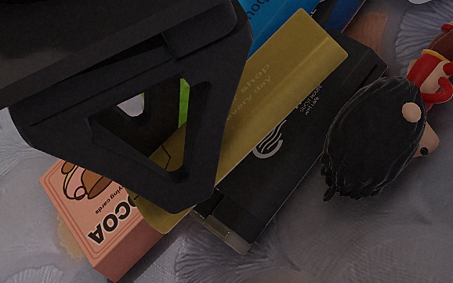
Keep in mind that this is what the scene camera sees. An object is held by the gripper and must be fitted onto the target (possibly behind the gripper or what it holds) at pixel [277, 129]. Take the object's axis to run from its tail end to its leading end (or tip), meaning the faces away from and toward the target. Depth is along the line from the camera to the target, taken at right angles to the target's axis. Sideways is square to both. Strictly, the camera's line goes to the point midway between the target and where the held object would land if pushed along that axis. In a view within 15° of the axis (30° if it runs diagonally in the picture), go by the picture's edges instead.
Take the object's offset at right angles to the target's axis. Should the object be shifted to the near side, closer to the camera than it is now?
No
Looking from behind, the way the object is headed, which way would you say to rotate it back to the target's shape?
Counterclockwise.
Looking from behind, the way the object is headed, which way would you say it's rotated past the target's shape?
Clockwise.
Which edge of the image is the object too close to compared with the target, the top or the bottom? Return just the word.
bottom
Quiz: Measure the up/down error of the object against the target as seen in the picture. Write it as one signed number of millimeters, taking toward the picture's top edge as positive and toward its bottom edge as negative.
-7.4 mm
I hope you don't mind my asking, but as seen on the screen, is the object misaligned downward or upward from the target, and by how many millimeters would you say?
Downward, 7.4 mm
